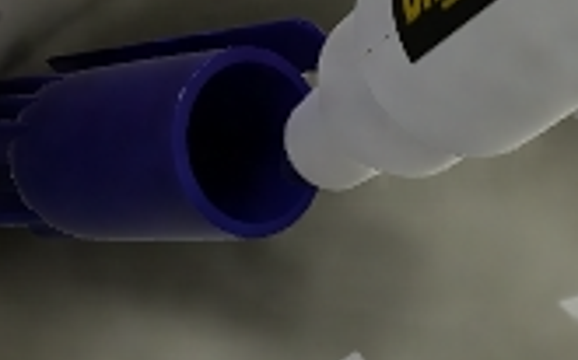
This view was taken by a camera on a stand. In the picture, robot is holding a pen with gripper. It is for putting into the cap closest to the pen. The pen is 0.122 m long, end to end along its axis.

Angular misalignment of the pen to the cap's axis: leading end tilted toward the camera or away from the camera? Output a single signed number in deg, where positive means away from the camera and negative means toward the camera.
13

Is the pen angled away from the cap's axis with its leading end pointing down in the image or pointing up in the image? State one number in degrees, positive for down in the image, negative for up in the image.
16

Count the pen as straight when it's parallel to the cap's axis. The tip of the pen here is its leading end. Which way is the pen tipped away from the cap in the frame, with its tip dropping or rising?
dropping

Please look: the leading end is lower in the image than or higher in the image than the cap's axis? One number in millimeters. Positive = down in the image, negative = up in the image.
3

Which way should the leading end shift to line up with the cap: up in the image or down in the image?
up

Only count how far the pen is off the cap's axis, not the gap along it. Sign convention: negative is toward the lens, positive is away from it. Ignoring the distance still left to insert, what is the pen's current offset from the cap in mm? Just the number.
-5

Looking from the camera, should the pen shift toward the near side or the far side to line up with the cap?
Far side
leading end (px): (290, 173)
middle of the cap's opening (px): (253, 142)
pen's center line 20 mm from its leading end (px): (403, 88)
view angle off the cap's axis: 37°
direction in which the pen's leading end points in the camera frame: [-0.48, 0.24, 0.85]
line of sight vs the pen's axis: 29°
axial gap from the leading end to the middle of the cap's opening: 11 mm
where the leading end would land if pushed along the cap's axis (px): (201, 178)
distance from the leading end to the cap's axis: 6 mm
